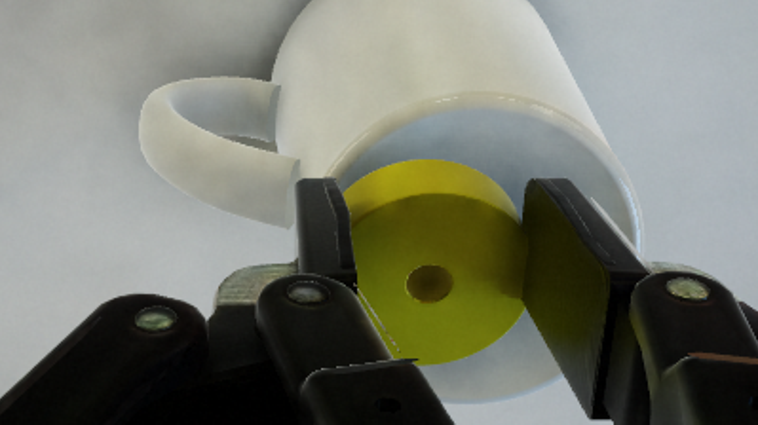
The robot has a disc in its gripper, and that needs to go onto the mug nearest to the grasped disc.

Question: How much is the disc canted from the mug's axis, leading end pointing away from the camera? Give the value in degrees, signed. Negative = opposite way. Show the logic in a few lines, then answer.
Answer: If it were straight, the disc would be seen about 25° from end-on
It's seen about 37° from end-on
Its tail end leans 37 - 25 = 12° farther from the camera, so its leading end points closer to the camera
Answer: -12

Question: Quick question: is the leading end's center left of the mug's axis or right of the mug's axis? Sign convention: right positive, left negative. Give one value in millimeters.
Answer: -8.7

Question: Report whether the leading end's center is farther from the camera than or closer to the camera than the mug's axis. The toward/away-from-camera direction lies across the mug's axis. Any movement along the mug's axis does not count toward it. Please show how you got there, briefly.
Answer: Leading end at (418, 245), mug at (472, 255)
Gap along the axis ≈ 10.0 mm
Pushed straight on, it lands at (413, 223)
Its miss has a component of 47.8 px closer to the camera
Scale that way ≈ 4.91 px/mm
Offset = 47.8 / 4.91 = 9.7 mm
Answer: Closer
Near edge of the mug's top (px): (433, 129)
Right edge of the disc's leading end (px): (518, 217)
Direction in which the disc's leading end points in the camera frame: [-0.03, -0.45, 0.89]
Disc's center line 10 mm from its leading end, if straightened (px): (425, 270)
